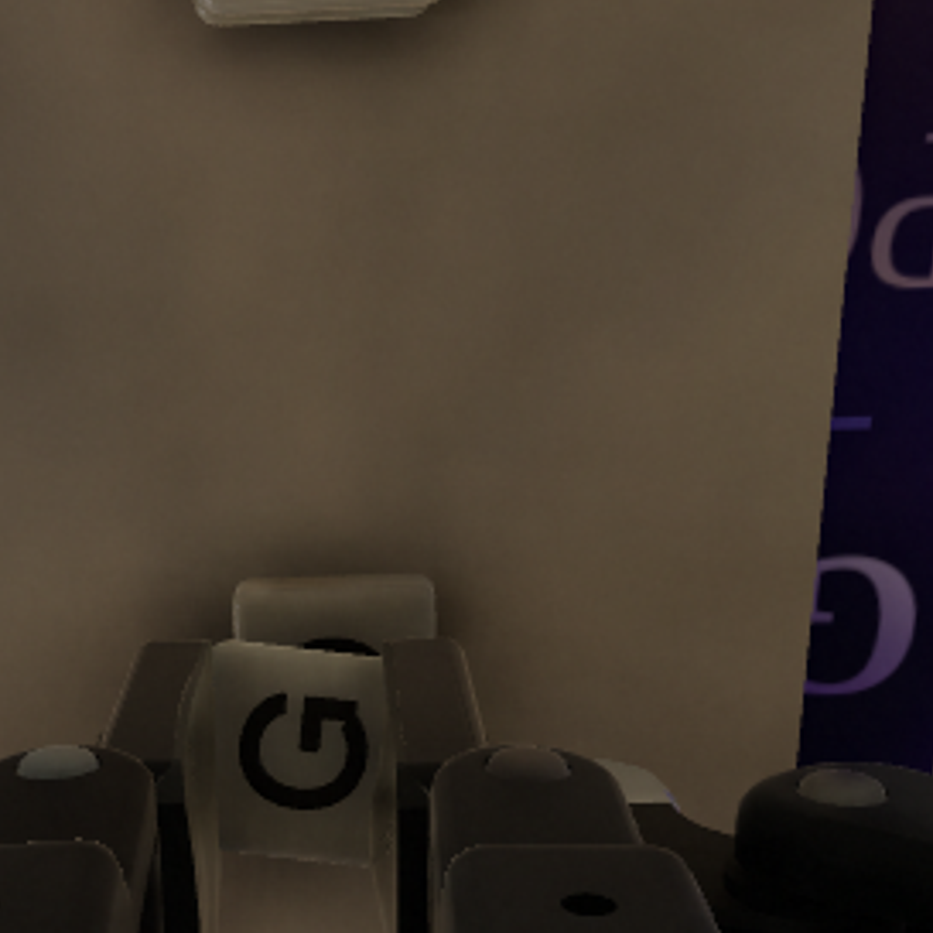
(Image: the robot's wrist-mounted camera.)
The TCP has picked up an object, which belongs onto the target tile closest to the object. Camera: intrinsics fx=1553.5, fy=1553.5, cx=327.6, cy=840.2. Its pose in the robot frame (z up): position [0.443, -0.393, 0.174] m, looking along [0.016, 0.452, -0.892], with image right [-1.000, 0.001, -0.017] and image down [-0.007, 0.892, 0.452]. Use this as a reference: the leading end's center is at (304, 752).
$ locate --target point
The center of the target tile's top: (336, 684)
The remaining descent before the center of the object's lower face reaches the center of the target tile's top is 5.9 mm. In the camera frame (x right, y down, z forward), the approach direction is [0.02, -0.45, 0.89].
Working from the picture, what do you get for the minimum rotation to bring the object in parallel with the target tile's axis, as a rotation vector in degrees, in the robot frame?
[-19, 1, 0]
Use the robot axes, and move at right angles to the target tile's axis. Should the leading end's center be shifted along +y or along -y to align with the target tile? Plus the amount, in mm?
4.5 mm -y
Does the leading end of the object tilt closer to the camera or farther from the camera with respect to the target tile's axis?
farther
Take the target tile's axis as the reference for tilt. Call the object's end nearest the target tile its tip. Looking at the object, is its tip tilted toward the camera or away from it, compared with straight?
away
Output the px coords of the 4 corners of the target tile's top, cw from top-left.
(229, 590), (436, 584), (437, 774), (241, 778)
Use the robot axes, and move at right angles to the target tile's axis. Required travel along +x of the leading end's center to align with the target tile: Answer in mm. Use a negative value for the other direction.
-2.9
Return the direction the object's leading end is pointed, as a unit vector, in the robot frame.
[0.02, 0.32, -0.95]
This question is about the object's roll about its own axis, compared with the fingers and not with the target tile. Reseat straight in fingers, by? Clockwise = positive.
-8°
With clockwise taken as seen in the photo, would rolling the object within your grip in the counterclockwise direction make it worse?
No
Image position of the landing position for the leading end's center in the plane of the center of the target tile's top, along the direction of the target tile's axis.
(306, 728)
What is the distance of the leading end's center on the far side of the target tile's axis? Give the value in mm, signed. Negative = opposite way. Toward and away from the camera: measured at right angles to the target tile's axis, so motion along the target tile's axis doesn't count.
4.7
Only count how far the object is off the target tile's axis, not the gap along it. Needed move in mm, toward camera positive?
4.7 mm
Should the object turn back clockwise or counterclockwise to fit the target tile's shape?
counterclockwise
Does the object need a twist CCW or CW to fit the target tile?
It needs an 8° twist CCW.
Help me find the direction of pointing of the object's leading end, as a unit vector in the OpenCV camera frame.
[0.00, -0.14, 0.99]
